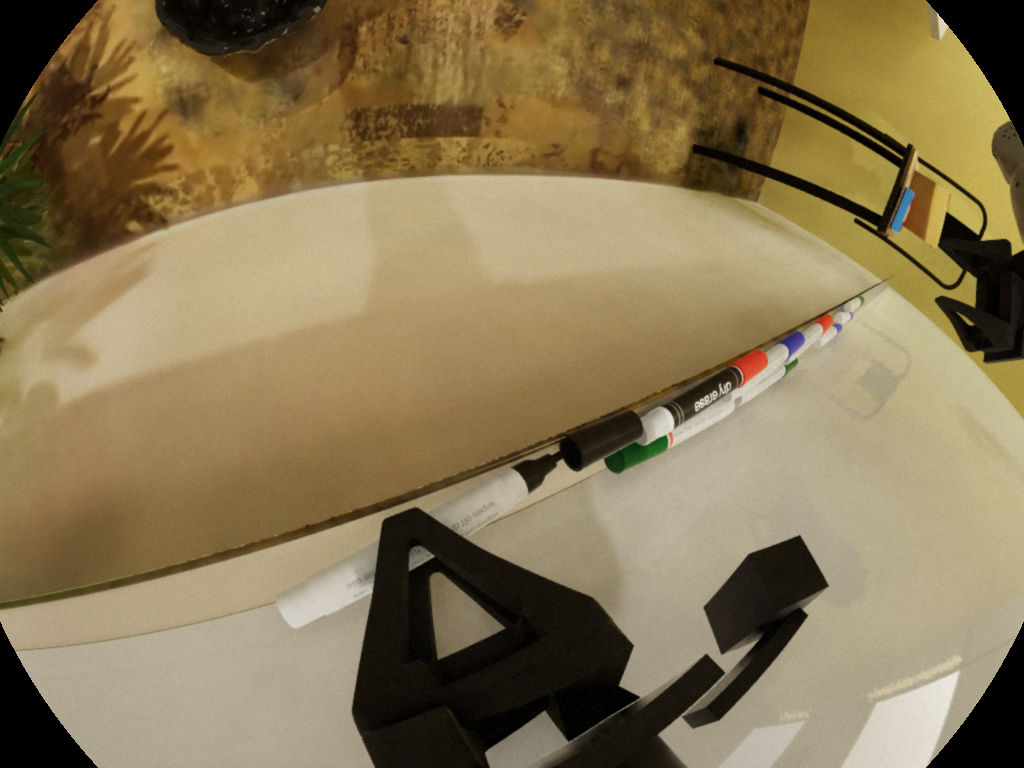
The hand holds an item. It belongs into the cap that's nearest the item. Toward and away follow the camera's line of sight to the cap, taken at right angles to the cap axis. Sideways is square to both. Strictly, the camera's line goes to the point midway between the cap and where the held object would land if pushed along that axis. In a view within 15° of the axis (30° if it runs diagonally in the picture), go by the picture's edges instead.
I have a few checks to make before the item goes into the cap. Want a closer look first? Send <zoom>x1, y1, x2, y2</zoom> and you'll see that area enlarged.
<zoom>500, 400, 600, 500</zoom>
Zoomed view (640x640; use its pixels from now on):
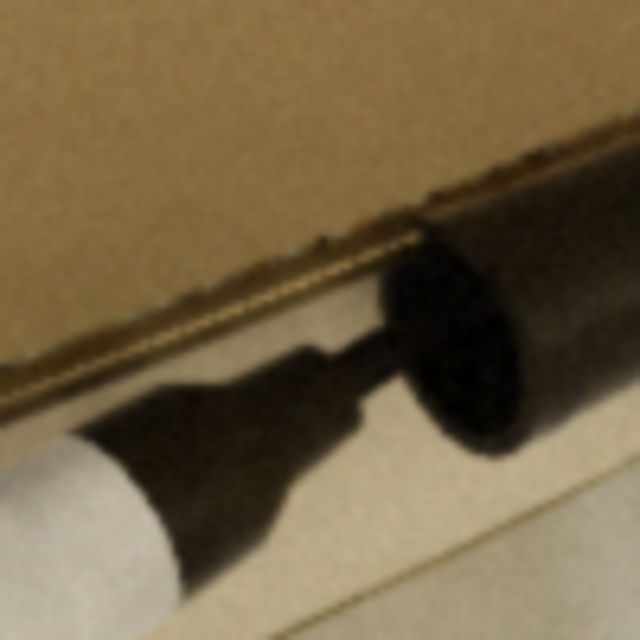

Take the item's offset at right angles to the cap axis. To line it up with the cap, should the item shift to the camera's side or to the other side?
the camera's side

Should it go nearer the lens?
Yes

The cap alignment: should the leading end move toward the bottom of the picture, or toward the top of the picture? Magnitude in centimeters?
down, 0.16 cm

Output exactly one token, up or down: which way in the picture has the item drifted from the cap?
up
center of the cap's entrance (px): (455, 340)
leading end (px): (411, 335)
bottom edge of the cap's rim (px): (497, 435)
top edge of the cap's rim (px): (413, 245)
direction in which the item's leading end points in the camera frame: [0.78, -0.37, 0.50]
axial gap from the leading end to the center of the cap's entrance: 0.13 cm
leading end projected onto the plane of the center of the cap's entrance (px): (425, 329)
